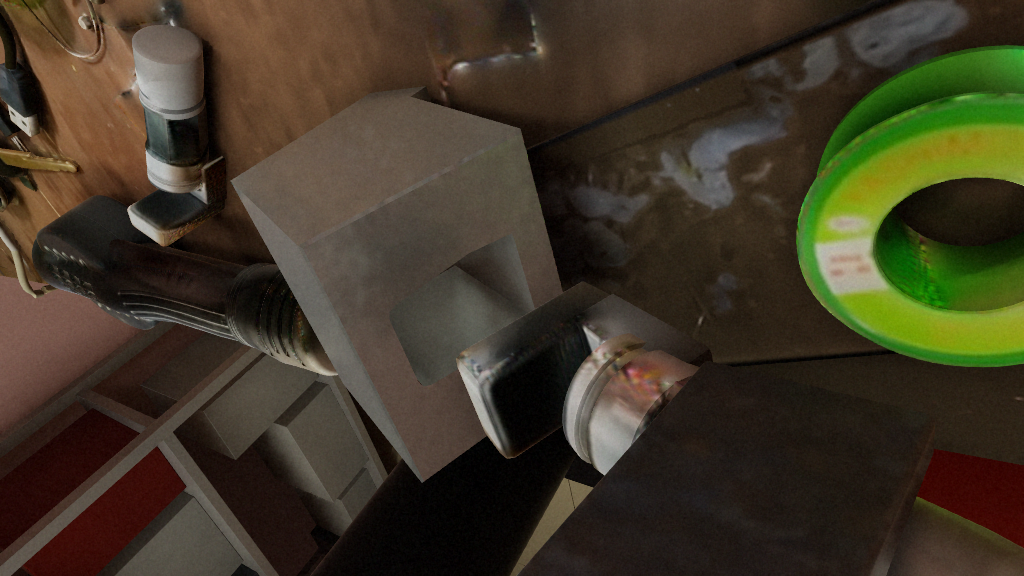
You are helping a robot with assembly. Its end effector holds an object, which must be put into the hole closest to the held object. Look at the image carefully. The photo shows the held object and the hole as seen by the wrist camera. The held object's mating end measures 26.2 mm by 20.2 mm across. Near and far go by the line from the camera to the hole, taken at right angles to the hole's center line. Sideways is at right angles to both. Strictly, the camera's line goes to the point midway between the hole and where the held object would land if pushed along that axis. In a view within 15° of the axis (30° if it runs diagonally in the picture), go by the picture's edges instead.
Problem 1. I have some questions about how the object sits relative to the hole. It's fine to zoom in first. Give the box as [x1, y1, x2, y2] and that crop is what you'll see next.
[200, 0, 730, 530]
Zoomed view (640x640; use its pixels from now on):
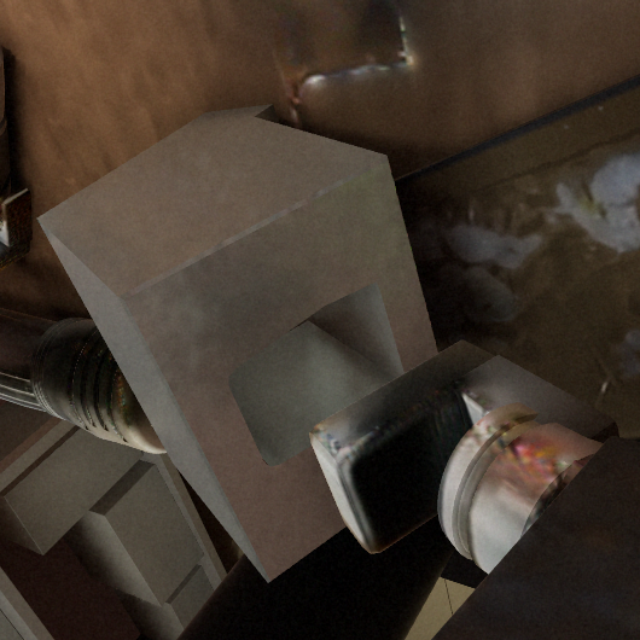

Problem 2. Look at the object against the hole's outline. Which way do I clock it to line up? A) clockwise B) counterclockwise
B

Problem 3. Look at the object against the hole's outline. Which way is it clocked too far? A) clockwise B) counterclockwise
A

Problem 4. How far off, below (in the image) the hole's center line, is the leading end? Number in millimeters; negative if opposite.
-0.3

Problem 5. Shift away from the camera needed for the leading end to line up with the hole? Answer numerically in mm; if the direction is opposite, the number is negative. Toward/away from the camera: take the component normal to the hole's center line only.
+3.3

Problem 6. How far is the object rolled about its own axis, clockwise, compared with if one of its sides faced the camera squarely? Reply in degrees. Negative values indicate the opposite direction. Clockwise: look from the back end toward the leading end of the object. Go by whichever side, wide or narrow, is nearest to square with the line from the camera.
+28

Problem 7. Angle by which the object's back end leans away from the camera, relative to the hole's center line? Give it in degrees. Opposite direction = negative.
-6

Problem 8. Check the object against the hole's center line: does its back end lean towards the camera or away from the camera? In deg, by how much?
towards, 6°
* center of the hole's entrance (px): [322, 377]
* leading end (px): [398, 431]
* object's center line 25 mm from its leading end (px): [512, 516]
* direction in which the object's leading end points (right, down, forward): [-0.50, -0.30, 0.81]
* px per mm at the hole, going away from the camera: 4.6
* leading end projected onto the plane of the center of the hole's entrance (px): [311, 366]
